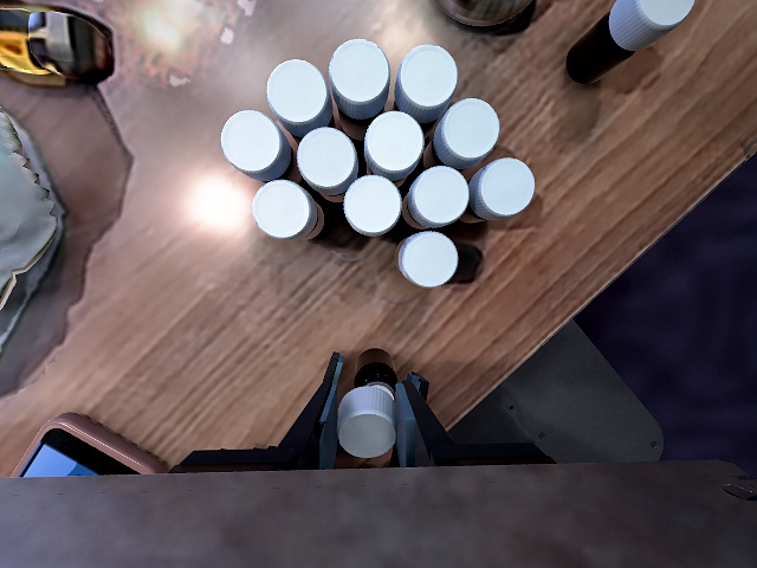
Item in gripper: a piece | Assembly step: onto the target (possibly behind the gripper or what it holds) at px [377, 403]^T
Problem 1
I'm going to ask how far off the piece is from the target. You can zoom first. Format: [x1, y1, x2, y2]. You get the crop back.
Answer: [310, 360, 430, 480]
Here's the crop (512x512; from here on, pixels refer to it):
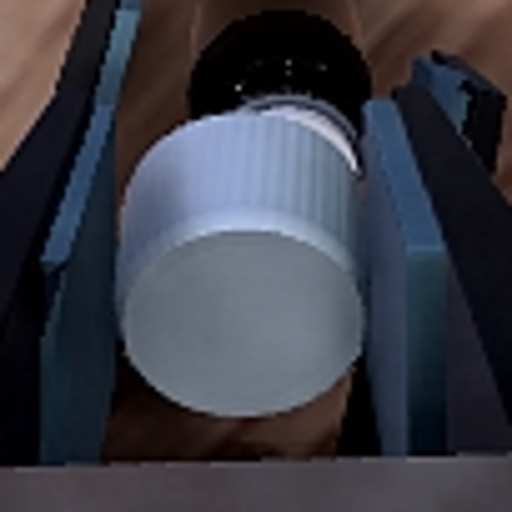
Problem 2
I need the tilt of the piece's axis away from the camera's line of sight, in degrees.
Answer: 41.8°
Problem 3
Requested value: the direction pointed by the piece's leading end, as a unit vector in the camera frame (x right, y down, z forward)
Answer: [-0.03, -0.34, 0.94]
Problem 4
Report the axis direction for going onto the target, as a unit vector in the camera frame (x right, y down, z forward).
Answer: [-0.04, -0.12, 0.99]
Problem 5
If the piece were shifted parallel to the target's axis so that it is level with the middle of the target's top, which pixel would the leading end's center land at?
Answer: (244, 185)
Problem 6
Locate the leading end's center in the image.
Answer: (244, 212)
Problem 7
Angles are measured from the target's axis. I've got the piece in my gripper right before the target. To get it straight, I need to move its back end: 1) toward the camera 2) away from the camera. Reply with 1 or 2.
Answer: 1
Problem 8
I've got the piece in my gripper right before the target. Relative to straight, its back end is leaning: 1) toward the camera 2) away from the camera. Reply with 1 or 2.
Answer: 2
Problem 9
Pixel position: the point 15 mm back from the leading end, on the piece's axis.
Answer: (243, 317)
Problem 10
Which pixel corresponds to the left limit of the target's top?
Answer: (213, 188)
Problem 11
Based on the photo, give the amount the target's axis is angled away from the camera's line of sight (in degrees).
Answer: 28.1°
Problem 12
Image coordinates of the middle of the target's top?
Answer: (286, 184)
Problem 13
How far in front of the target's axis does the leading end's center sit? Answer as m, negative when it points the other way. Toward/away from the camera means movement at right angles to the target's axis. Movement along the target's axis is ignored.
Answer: 0.0002
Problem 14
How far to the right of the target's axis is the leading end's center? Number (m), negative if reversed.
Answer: -0.0050
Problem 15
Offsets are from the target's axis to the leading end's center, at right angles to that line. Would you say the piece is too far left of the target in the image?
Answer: Yes
